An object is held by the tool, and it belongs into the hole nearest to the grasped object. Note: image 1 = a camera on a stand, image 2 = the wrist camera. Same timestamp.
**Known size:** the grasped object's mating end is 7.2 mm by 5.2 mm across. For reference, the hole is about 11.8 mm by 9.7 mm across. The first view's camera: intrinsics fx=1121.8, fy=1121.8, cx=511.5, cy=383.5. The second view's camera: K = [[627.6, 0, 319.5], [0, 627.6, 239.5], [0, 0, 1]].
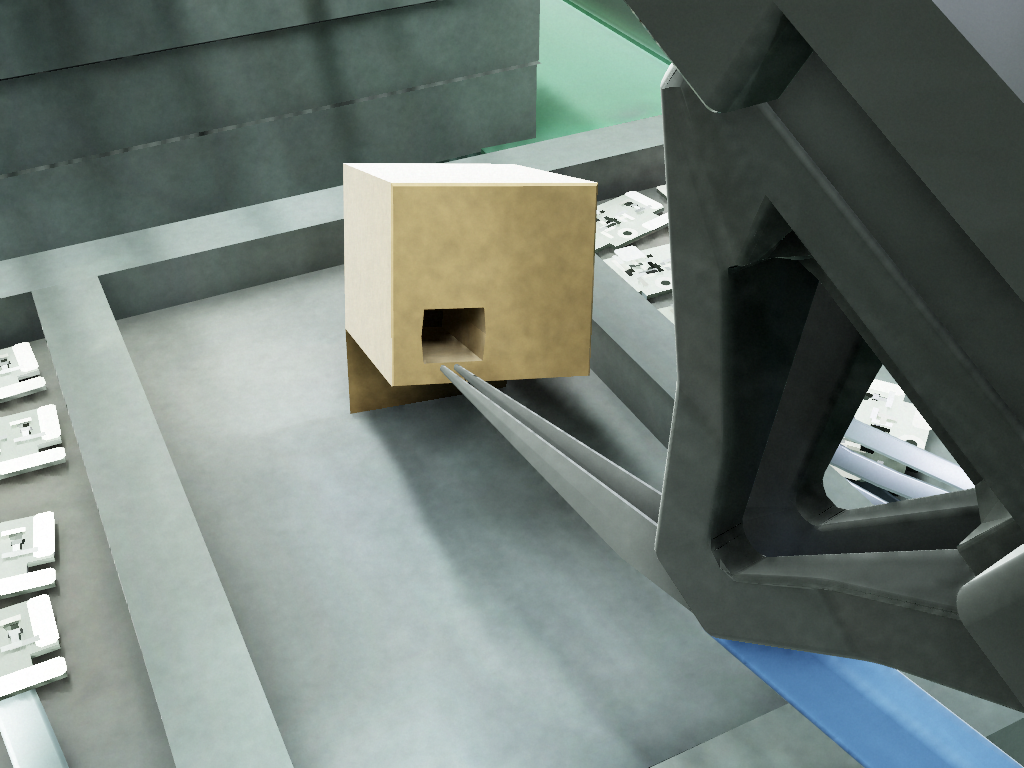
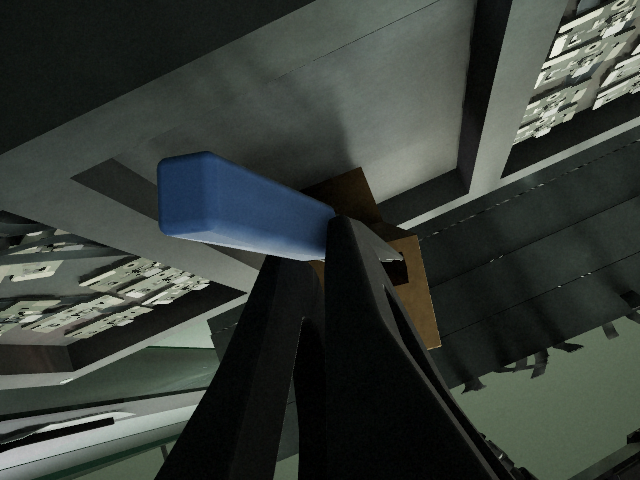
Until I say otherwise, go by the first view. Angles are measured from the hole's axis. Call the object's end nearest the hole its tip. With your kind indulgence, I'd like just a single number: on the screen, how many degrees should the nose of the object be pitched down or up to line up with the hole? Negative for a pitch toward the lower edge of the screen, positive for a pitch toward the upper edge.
-17.5°

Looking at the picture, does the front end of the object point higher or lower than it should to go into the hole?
higher

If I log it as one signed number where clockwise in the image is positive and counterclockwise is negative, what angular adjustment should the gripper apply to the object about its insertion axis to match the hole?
-8.0°

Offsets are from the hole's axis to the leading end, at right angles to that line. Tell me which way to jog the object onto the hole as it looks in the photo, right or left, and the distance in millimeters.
Right, 3 millimeters

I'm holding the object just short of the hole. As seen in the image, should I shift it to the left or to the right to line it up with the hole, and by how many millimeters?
To the right, 3 mm

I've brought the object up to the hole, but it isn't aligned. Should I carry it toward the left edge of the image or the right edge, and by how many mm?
The right edge, 3 mm

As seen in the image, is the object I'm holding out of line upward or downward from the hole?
downward

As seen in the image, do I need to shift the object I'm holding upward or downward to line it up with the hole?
upward

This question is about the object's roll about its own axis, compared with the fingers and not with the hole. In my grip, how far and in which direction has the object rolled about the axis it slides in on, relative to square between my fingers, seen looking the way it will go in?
15.9° clockwise

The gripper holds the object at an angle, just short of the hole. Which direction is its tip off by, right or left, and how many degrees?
Left, 21.5 degrees
